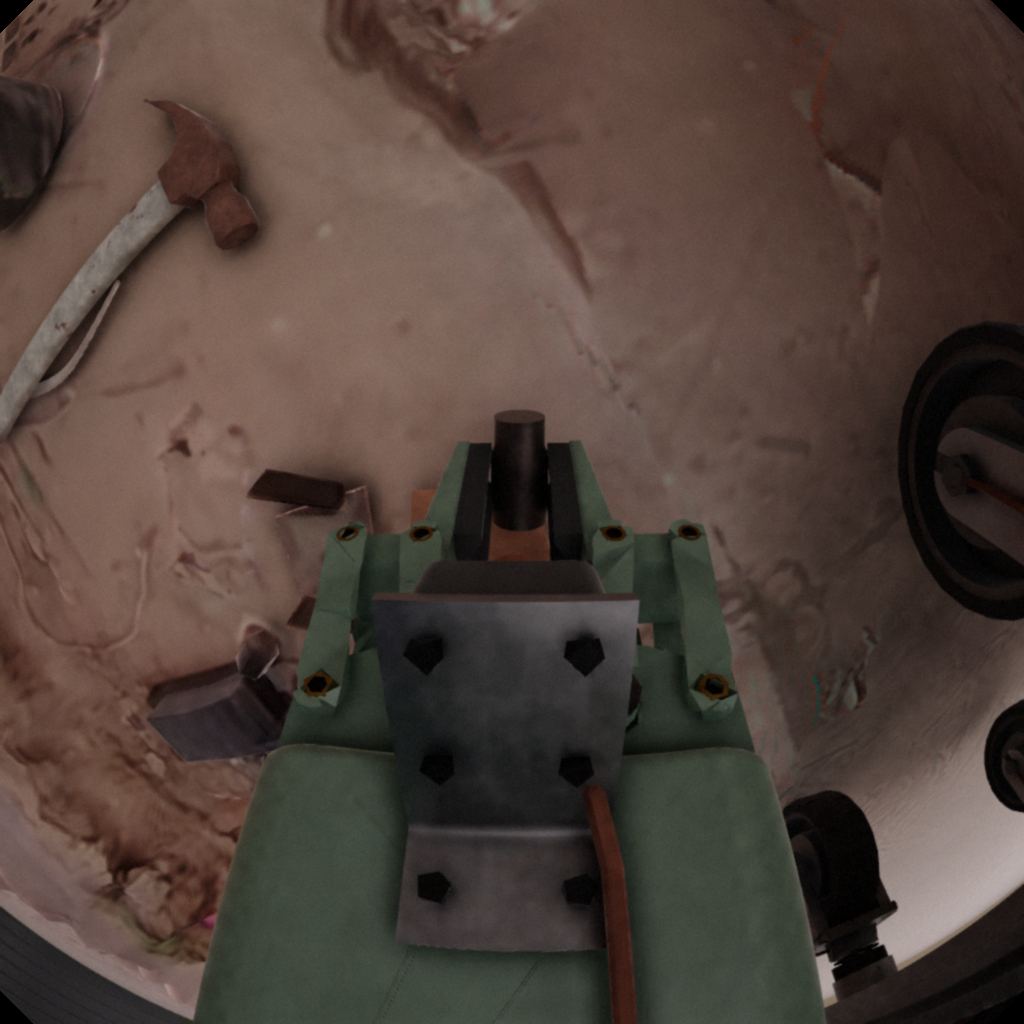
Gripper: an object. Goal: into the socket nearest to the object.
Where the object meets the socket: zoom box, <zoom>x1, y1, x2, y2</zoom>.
<zoom>340, 320, 660, 640</zoom>
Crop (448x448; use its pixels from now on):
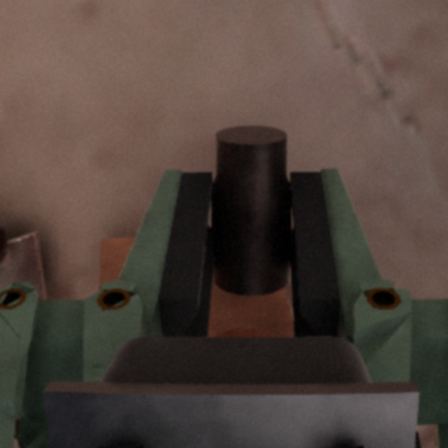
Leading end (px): (251, 277)
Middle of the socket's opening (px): (242, 353)
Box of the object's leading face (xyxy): [212, 260, 290, 296]
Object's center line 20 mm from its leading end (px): (251, 205)
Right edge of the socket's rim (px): (279, 353)
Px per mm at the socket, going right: 3.5
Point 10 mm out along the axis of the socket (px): (242, 327)
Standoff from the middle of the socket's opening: 29 mm
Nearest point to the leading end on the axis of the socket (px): (243, 272)
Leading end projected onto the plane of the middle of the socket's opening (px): (249, 357)
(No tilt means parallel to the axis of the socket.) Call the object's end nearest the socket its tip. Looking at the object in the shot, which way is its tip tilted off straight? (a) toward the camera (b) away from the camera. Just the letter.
a
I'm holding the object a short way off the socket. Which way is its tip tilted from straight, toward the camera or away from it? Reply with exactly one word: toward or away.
toward
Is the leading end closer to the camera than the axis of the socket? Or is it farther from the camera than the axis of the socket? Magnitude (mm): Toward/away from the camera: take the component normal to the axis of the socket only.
2 mm closer
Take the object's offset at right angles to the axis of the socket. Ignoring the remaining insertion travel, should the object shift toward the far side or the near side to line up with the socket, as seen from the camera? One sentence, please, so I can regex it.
It should shift toward the far side.
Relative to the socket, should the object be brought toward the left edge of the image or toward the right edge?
It should be brought toward the left edge.
